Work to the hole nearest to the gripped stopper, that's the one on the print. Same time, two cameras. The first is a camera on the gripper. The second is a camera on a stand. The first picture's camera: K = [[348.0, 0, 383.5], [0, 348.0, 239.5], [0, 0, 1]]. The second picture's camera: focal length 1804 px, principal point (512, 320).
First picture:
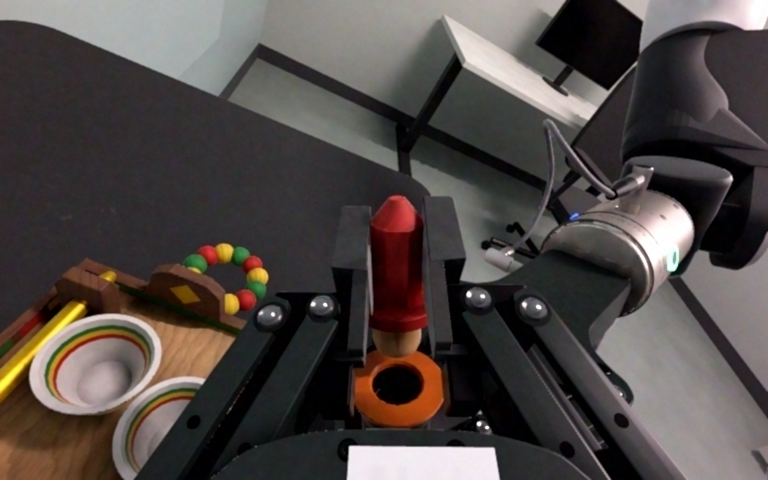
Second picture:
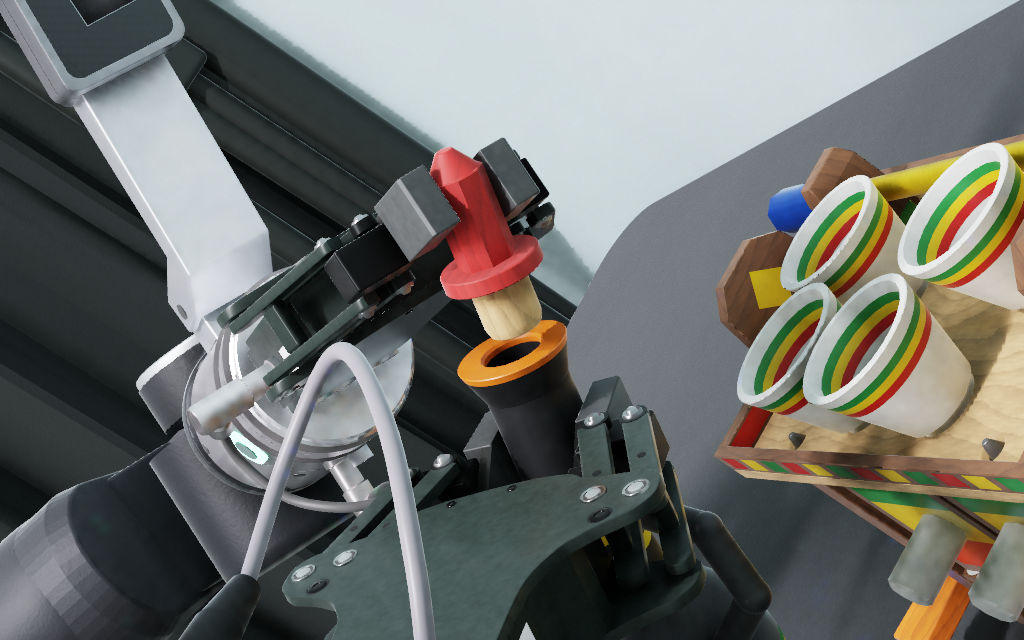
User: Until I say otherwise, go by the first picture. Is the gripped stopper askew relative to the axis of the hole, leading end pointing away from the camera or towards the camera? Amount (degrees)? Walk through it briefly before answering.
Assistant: If it were straight, the gripped stopper would be seen about 47° from end-on
It's seen about 48° from end-on
Its back end leans 48 - 47 = 1° away from the camera, so its leading end points towards the camera
Answer: Towards, 1 deg

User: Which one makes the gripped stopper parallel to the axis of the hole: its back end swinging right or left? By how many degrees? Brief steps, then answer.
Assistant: Leading end at (396, 343)
30 mm back along its center line: (396, 254)
If it were straight, that would be at (398, 255)
The difference has a component of 1.5 px left
At about 3.86 px/mm, that's 1.5 / 3.86 = 0.4 mm
Its back end leans asin(0.4 / 30) = 1° that way, so its leading end points right
Answer: Right, 1 deg

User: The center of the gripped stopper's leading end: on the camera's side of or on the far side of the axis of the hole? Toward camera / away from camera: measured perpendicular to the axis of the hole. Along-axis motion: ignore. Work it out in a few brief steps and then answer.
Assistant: The first picture: leading end at (396, 343), hole at (396, 381)
The second picture: leading end at (516, 327), hole at (511, 349)
Let g be the gap along the axis, d the offset away from the first picture's camera, and s the offset to the right in the first picture
s ≈ -0.2 mm
In the first picture it looks 10.5 mm out along the axis: 0.66 g + 0.75 d = 10.5
In the second picture it looks 4.2 mm out along the axis: 0.94 g - 0.32 d - 0.14 s = 4.2
Solving: g = 7.1 mm, d = 7.8 mm
Answer: Far side
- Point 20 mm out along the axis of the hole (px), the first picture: (397, 326)
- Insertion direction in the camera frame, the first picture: [0.00, 0.89, 0.45]
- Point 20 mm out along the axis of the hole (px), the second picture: (478, 275)
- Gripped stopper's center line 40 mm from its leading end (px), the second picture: (452, 172)
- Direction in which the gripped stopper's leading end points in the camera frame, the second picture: [0.36, 0.87, 0.35]
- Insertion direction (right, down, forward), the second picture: [0.38, 0.86, 0.34]
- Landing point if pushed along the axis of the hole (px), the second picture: (528, 353)
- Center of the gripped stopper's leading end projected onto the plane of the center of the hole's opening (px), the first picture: (396, 360)
